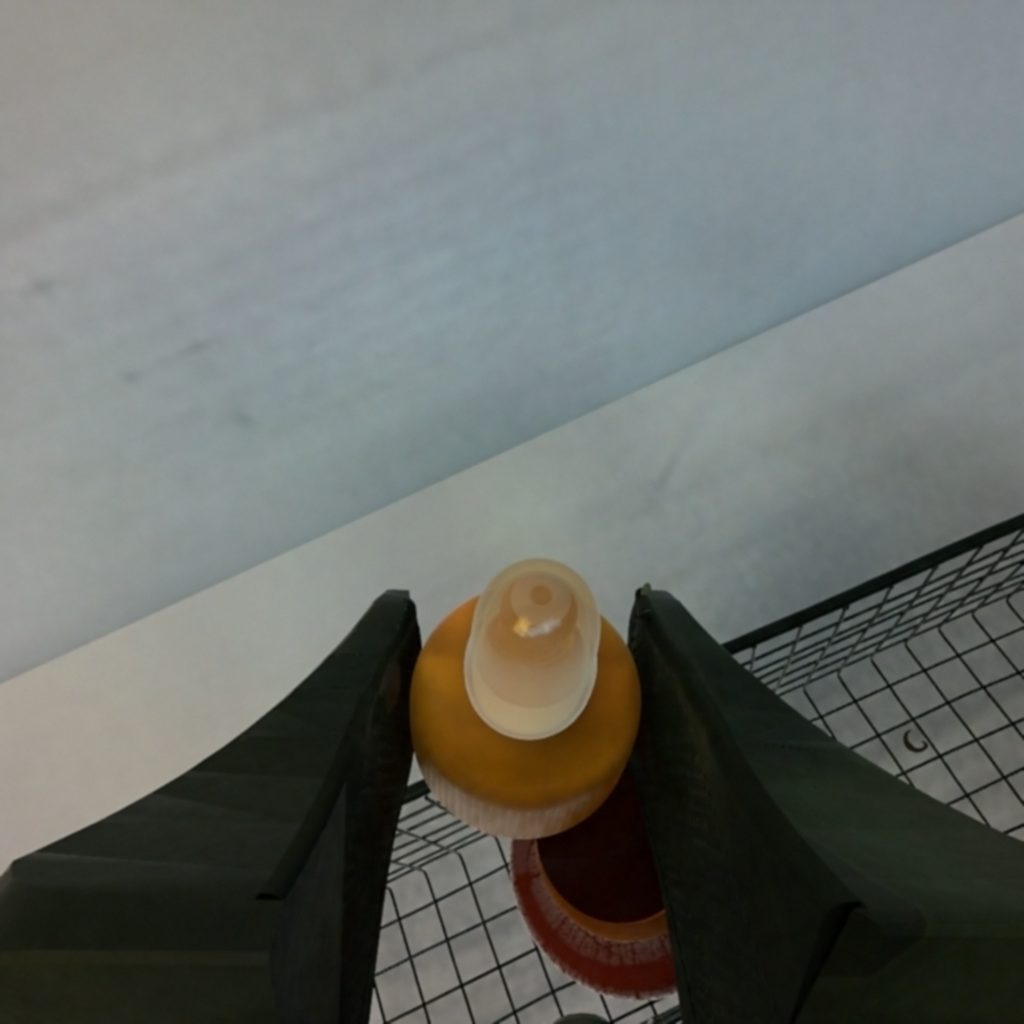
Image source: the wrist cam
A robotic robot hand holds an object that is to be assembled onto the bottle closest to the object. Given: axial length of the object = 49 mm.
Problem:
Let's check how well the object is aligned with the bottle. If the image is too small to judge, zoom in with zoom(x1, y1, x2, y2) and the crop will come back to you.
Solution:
zoom(260, 434, 850, 1024)
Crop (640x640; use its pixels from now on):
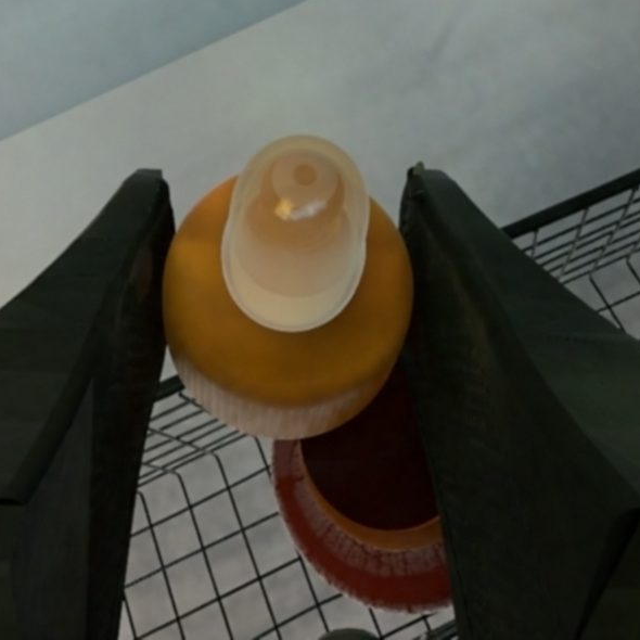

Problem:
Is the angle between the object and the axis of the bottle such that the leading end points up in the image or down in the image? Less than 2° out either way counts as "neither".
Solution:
neither

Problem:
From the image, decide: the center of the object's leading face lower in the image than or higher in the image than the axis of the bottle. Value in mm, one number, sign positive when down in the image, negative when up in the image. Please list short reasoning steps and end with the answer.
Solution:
Leading end at [283, 313], bottle at [385, 430]
Gap along the axis ≈ 12.2 mm
Pushed straight on, it lands at [297, 333]
Its miss has a component of 100.3 px up in the image
Scale that way ≈ 7.18 px/mm
Offset = 100.3 / 7.18 = 14.0 mm
Final answer: -14.0

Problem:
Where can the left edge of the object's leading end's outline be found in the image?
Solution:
[165, 311]

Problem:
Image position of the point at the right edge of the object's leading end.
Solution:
[400, 314]

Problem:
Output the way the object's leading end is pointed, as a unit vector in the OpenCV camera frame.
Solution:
[-0.02, 0.52, 0.85]

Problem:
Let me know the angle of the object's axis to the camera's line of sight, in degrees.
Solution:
16°

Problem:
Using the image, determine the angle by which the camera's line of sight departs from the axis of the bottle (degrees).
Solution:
8°
